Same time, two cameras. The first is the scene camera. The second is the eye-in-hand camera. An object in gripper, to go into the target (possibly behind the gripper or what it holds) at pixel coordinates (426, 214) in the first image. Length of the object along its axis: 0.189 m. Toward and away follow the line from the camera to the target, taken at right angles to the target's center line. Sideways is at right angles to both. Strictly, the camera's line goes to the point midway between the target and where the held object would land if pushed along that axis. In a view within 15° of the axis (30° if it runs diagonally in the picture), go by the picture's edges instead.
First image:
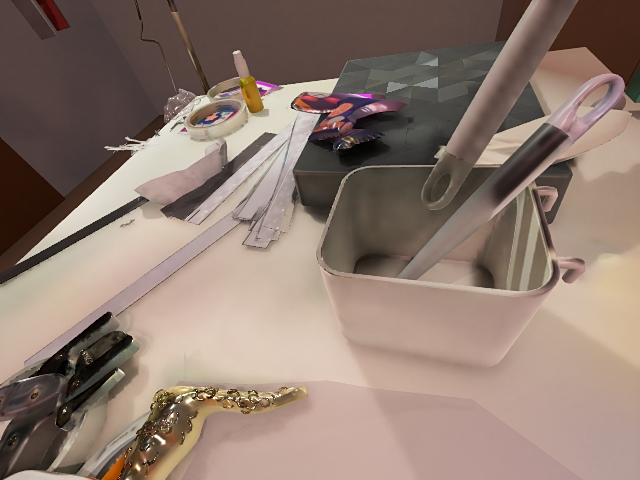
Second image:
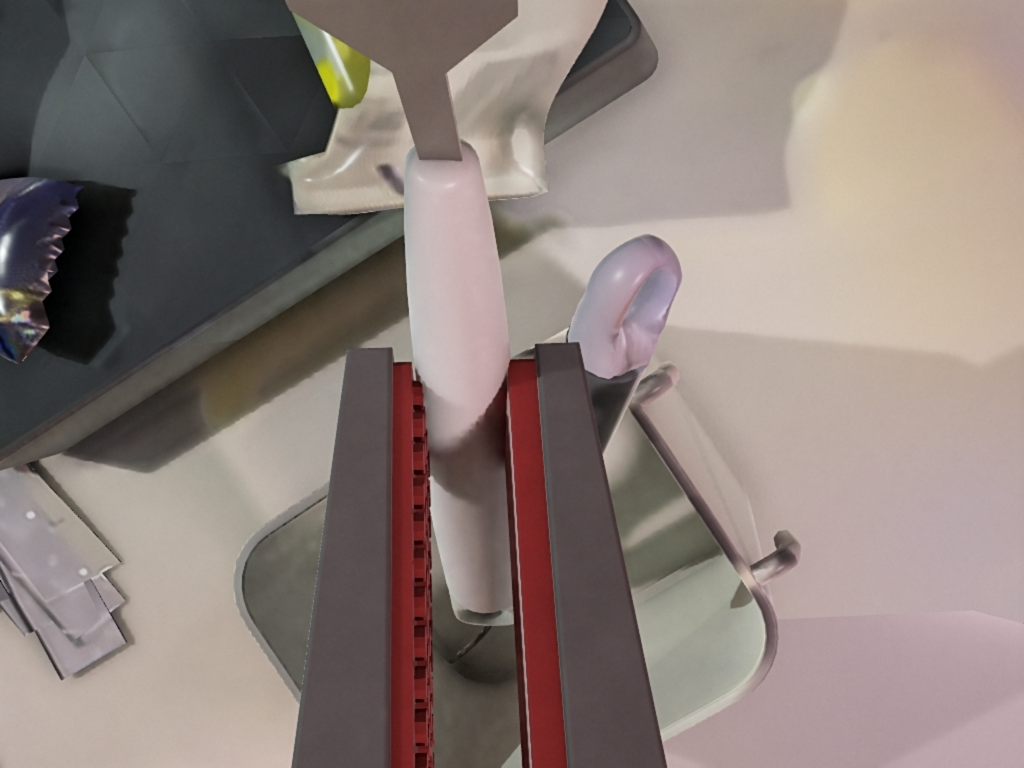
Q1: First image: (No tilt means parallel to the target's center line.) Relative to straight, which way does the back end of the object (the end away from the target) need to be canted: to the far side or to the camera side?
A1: Camera side

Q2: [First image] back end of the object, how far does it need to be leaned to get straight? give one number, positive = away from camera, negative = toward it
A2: -26.8°

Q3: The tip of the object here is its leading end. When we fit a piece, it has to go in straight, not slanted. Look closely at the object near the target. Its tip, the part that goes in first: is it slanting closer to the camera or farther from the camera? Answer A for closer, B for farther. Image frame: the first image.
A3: A

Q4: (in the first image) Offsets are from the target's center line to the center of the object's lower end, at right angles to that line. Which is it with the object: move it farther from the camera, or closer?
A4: Move it closer to the camera, 1.1 mm.

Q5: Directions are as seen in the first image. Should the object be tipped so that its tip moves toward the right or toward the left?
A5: Its tip should move toward the right.

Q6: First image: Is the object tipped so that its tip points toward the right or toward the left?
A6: Its tip points toward the left.

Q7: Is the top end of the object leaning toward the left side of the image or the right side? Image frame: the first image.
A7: Right side
